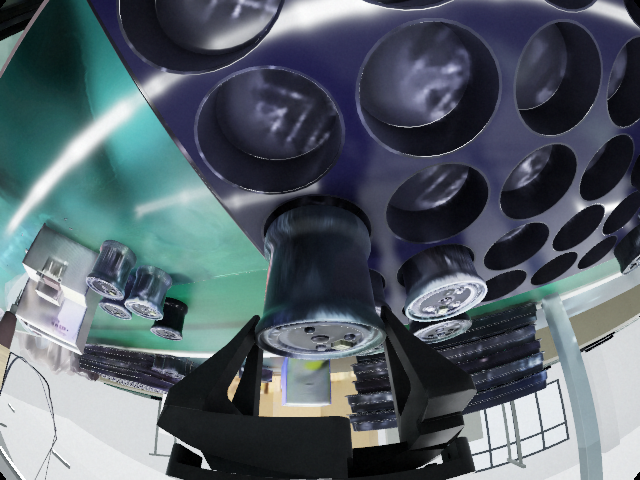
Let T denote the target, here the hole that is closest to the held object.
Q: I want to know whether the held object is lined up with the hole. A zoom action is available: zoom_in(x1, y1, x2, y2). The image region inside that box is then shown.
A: zoom_in(210, 140, 470, 400)
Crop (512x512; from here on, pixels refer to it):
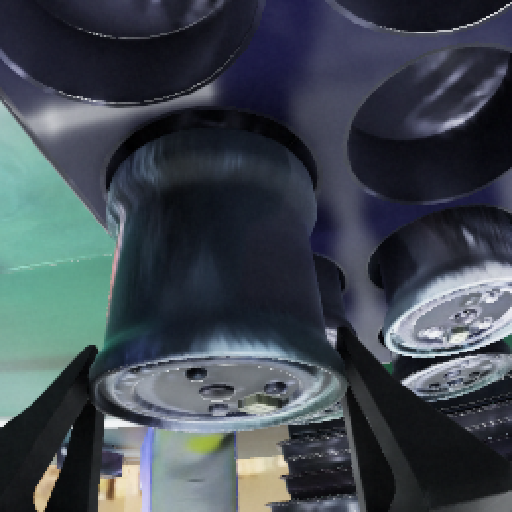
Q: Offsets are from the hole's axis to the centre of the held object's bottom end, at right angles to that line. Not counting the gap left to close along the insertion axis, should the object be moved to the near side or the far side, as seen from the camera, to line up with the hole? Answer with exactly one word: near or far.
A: near
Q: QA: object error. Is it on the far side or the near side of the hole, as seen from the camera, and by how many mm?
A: Far side, 3 mm
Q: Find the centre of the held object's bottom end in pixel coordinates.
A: (211, 199)
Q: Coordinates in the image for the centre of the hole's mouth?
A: (211, 188)
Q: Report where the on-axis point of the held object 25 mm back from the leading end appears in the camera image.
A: (213, 260)
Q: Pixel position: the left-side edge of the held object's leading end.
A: (111, 201)
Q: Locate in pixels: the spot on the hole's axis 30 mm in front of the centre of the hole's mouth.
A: (213, 261)
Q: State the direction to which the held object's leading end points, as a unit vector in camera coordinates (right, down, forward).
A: [-0.03, -0.77, 0.63]
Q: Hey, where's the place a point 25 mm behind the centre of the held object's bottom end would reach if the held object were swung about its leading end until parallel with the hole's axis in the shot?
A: (212, 260)
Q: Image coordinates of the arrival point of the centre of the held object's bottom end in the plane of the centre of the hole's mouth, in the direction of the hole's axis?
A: (211, 194)
